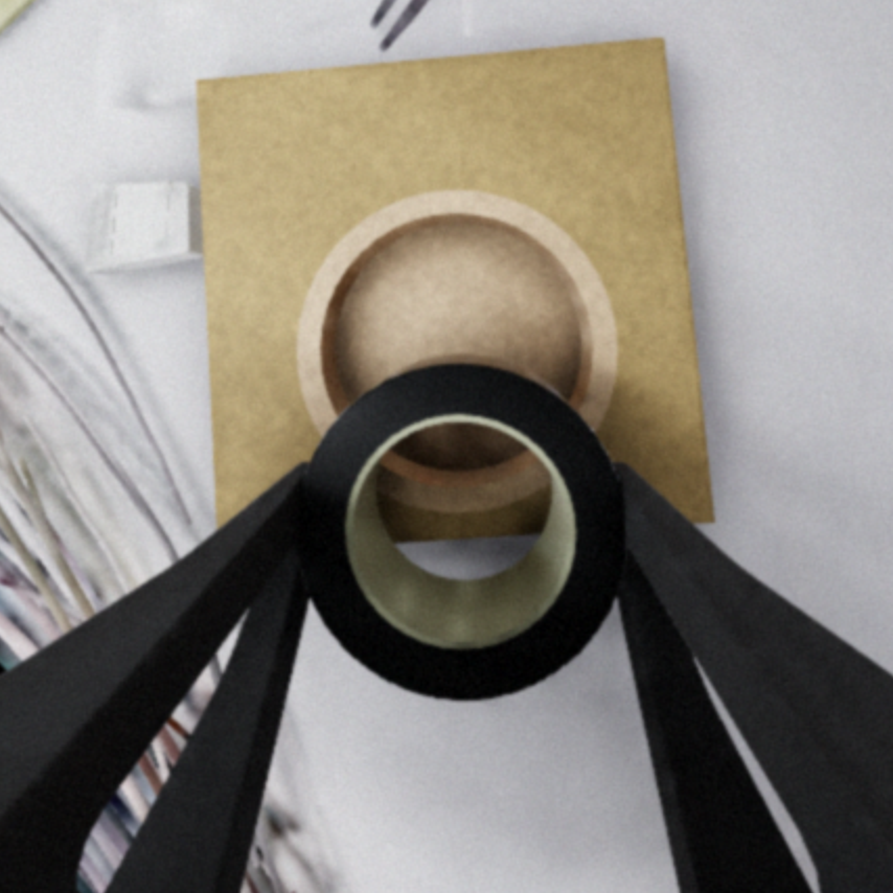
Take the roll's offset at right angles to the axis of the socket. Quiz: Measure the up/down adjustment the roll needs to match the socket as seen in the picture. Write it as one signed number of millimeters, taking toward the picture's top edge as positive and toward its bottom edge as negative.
+29.5 mm
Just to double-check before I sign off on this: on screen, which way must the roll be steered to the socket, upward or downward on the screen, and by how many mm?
Upward, 29.5 mm
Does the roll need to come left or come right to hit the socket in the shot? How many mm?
Left, 1.8 mm
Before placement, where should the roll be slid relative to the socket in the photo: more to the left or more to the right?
It should be slid more to the left.
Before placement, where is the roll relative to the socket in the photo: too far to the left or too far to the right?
It's too far to the right.
